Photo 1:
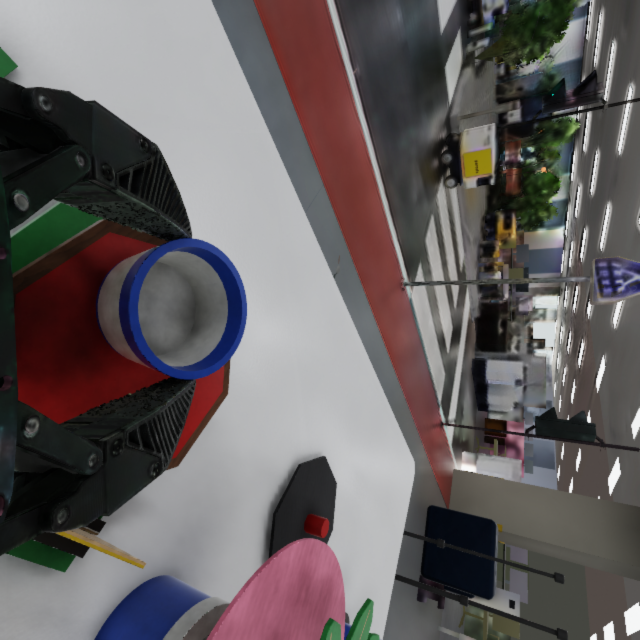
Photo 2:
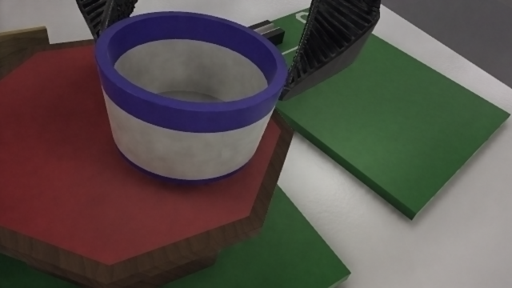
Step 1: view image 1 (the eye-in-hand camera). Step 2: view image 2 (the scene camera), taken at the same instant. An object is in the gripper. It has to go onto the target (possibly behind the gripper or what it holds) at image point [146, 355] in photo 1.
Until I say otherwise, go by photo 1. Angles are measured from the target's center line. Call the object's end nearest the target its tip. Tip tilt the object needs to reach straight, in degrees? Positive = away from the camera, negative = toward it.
-4°
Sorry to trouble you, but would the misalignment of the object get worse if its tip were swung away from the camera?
Yes
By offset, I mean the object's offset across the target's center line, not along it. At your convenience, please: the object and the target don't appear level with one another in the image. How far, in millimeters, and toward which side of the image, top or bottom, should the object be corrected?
Toward the bottom, 26 mm
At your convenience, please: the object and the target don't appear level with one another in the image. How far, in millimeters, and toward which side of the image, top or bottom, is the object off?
Toward the top, 26 mm
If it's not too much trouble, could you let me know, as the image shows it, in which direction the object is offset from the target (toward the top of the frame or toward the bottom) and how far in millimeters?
Toward the top of the frame, 26 mm
